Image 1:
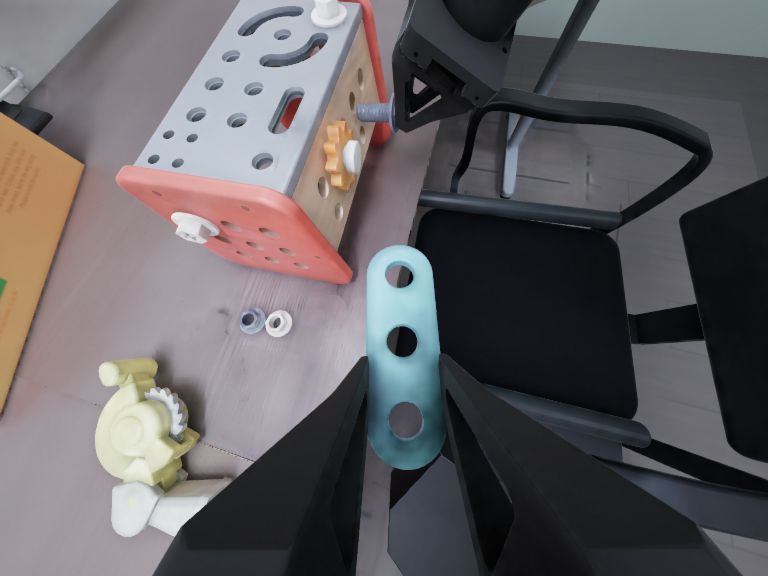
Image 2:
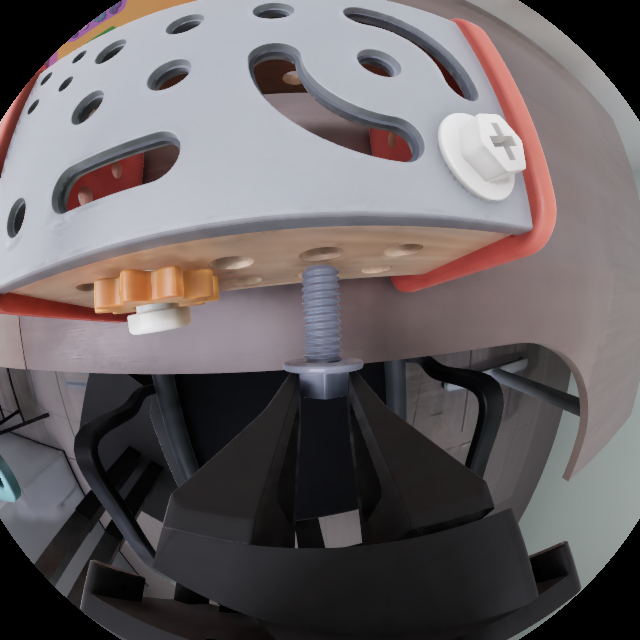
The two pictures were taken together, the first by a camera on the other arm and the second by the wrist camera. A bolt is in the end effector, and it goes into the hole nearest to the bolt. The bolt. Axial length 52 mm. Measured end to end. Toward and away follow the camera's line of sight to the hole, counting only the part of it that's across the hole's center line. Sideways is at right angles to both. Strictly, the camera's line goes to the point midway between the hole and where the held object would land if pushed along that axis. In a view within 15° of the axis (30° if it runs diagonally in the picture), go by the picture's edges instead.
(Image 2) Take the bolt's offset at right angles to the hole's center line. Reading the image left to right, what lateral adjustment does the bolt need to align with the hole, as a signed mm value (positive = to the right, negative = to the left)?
+0.7 mm

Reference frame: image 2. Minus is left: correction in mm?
0.7 mm

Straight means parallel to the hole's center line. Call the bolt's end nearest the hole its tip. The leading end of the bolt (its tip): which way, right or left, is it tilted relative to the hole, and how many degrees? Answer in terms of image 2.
Right, 5°

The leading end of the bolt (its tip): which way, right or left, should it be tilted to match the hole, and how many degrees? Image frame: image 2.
Left, 5°

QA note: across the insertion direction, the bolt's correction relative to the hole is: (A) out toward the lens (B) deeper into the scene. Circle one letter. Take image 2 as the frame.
A

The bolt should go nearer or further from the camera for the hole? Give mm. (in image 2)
Nearer, 9.7 mm.
